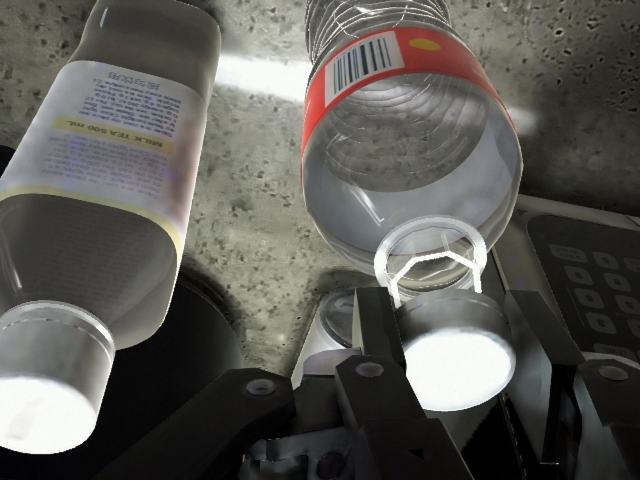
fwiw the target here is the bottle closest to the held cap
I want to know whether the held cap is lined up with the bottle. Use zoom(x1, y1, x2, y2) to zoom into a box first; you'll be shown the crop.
zoom(310, 210, 540, 440)
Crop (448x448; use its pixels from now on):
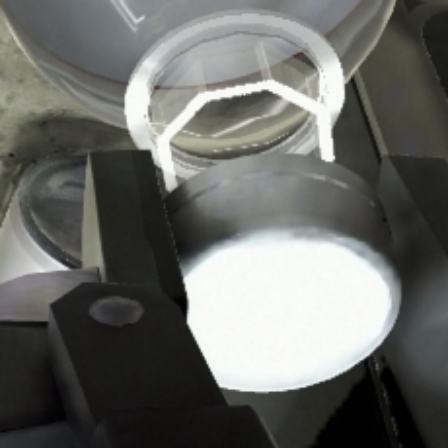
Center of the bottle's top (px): (246, 150)
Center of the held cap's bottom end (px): (263, 241)
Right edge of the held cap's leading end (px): (386, 217)
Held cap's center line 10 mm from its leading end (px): (276, 306)
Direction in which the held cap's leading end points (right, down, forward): [-0.01, -0.61, 0.79]
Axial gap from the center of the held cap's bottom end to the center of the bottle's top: 17.8 mm
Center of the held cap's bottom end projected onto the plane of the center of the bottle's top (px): (239, 139)

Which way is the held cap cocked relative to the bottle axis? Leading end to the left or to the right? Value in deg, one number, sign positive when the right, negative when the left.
1

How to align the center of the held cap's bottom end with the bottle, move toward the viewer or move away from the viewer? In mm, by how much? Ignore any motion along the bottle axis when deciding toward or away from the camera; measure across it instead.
Away, 2.2 mm

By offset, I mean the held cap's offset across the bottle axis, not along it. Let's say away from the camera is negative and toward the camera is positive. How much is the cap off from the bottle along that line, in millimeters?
+2.2 mm
